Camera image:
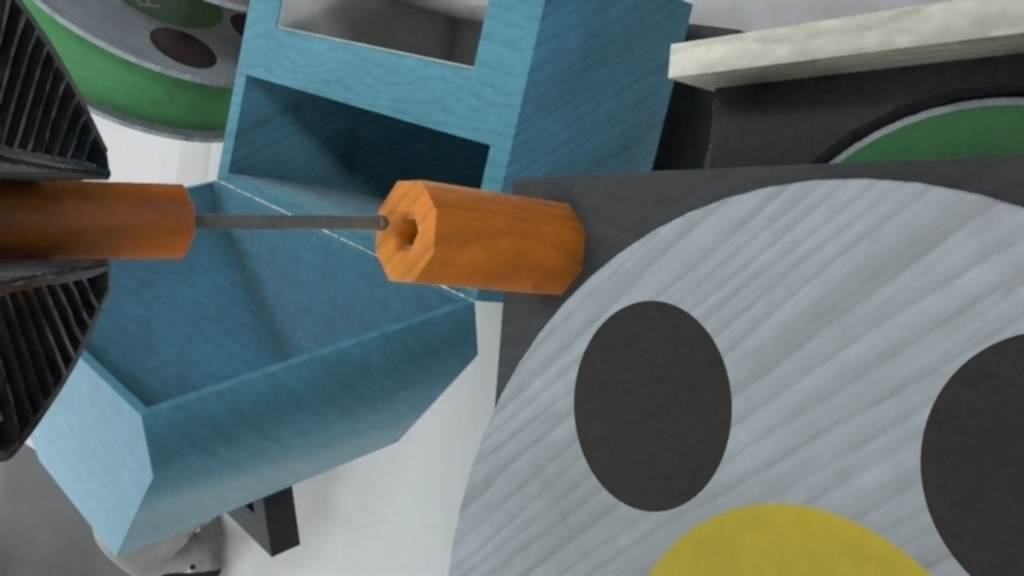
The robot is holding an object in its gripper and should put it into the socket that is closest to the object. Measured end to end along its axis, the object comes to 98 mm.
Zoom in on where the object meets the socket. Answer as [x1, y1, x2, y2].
[270, 170, 460, 360]
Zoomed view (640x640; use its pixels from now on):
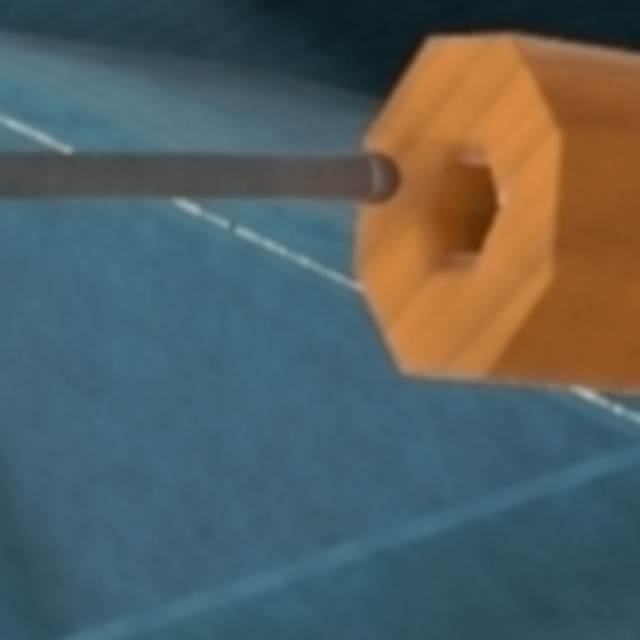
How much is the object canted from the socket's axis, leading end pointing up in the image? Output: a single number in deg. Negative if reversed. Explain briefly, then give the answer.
Leading end at [396, 178]
20 mm back along its center line: [129, 176]
If it were straight, that would be at [129, 144]
The difference has a component of 31.0 px down in the image
At about 16.18 px/mm, that's 31.0 / 16.18 = 1.9 mm
Its tail end leans asin(1.9 / 20) = 5° that way, so its leading end points up in the image
Answer: 5
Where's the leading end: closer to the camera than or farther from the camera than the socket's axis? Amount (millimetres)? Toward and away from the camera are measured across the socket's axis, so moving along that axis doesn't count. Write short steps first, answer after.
Leading end at [396, 178], socket at [453, 206]
Gap along the axis ≈ 0.9 mm
Pushed straight in, it lands at [408, 179]
Its miss has a component of 47.7 px farther from the camera
Scale that way ≈ 8.84 px/mm
Offset = 47.7 / 8.84 = 5.4 mm
Answer: Farther, 5.4 mm
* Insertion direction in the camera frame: [0.75, 0.07, 0.66]
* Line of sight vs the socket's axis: 55°
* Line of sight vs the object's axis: 55°
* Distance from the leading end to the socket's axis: 5.6 mm
